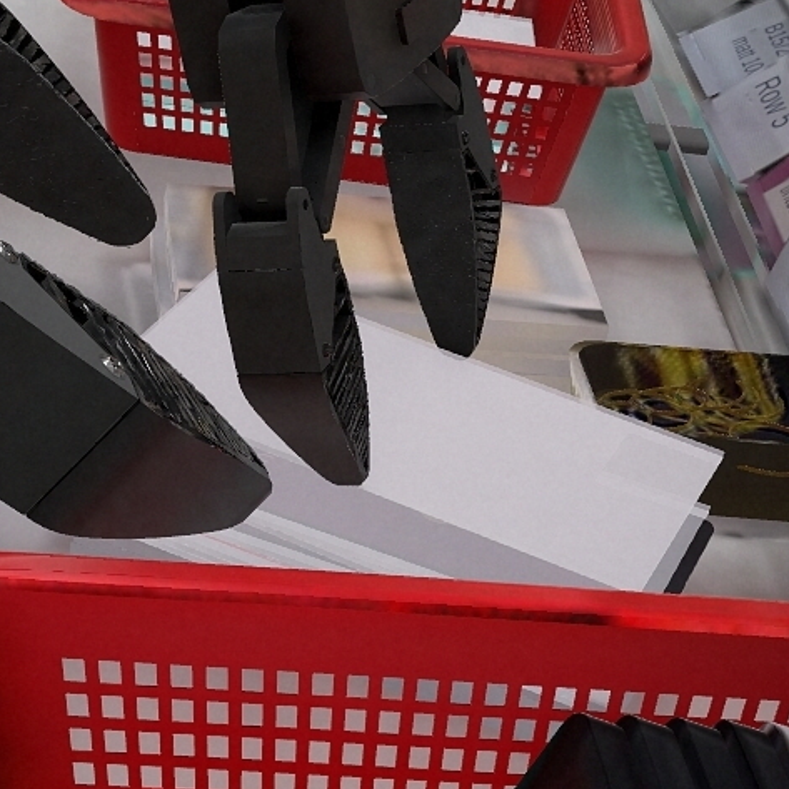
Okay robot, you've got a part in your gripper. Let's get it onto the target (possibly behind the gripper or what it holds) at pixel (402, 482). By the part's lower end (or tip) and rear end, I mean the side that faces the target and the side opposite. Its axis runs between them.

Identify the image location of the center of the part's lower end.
x=412, y=421

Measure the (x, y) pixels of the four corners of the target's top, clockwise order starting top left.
x=83, y=457, x=205, y=337, x=712, y=506, x=632, y=650

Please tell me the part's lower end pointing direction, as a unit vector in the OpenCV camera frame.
[-0.17, 0.86, 0.48]

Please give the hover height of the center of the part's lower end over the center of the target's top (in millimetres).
21.5 mm

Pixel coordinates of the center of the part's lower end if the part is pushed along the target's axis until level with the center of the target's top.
x=401, y=480

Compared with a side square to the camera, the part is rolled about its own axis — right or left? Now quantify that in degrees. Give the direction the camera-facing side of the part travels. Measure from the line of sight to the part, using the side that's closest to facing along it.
left, 16 degrees

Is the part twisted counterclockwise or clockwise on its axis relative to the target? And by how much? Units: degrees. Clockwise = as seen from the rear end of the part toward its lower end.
clockwise, 1 degree

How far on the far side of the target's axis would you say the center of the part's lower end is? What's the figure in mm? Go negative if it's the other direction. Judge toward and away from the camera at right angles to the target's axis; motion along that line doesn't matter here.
0.9

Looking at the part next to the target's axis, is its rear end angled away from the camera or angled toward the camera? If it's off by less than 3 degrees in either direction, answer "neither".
neither

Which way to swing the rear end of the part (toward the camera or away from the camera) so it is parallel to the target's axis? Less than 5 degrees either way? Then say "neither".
neither

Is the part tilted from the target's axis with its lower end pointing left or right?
left

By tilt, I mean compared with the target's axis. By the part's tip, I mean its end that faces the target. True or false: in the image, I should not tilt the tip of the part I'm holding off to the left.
True
